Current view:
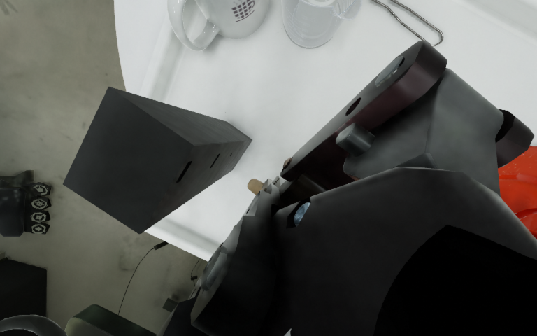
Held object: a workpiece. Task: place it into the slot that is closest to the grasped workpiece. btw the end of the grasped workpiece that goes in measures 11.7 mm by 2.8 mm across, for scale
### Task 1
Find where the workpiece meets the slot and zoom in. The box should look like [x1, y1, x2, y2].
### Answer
[190, 120, 290, 220]
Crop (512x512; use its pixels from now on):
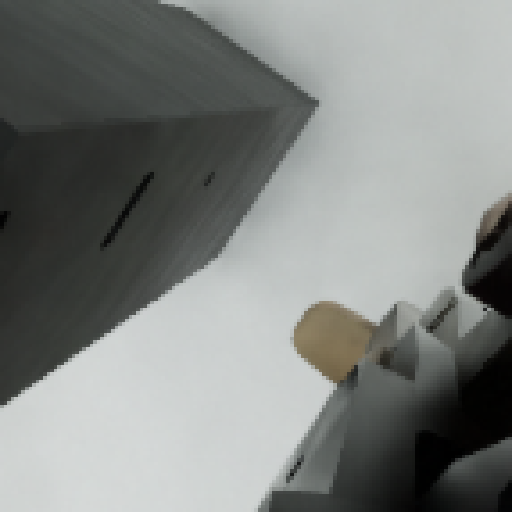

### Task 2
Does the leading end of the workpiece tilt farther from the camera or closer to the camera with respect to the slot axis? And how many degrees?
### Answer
closer, 1 deg

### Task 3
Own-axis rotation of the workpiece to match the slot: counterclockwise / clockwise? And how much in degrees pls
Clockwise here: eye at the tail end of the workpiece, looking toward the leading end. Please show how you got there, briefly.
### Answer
Across its leading end, its midline runs from (285, 338) to (317, 295)
Matched to the slot, that would run from (283, 341) to (318, 293)
So it's rolled about 13° counterclockwise
Answer: clockwise, 13 deg

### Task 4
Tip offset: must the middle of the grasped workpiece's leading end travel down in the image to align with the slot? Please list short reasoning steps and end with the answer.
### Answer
Leading end at (301, 317), slot at (127, 210)
Gap along the axis ≈ 28.5 mm
Pushed straight in, it lands at (131, 200)
Its miss has a component of 11.0 px up in the image
Scale that way ≈ 7.26 px/mm
Offset = 11.0 / 7.26 = 1.5 mm
Answer: yes
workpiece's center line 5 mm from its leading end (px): (330, 338)
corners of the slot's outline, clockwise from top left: (146, 173), (156, 170), (108, 246), (96, 251)
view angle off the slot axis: 78 deg
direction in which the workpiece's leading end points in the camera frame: [-0.81, -0.58, -0.06]
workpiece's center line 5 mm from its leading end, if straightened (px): (330, 337)
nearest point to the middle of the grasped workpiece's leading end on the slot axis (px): (294, 326)
